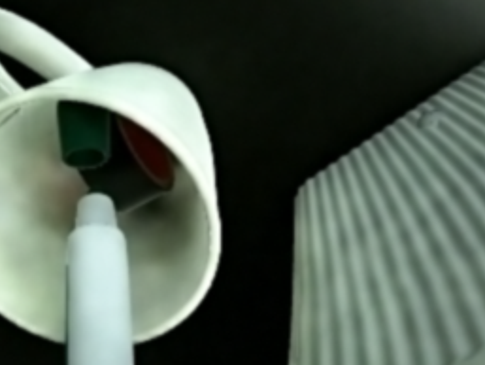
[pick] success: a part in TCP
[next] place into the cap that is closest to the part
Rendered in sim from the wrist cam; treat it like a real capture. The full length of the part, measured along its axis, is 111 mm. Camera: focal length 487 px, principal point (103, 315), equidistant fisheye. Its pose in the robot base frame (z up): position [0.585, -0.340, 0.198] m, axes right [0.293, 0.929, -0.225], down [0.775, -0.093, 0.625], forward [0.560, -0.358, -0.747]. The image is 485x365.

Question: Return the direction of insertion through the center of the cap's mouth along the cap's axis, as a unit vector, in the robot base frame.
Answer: [-0.68, 0.00, -0.73]
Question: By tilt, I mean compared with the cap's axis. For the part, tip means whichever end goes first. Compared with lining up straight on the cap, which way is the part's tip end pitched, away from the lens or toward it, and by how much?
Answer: Away from the lens, 17°
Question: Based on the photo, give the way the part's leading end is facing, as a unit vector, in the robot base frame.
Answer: [-0.45, -0.10, -0.89]
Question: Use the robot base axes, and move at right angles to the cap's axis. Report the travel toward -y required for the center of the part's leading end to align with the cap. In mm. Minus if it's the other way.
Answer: 4.0
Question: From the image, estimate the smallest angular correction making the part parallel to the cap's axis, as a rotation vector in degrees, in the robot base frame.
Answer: [4, 16, -4]
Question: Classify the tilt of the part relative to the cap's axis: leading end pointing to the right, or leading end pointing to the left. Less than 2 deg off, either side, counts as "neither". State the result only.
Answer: neither
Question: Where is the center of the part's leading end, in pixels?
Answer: (95, 187)
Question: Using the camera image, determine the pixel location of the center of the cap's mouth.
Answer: (85, 158)
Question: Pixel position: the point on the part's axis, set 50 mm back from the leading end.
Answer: (98, 328)
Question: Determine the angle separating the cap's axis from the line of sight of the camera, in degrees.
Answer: 62 deg
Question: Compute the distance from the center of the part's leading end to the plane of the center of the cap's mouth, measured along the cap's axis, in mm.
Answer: 12.6 mm
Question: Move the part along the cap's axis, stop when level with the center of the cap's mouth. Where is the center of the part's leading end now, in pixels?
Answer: (94, 153)
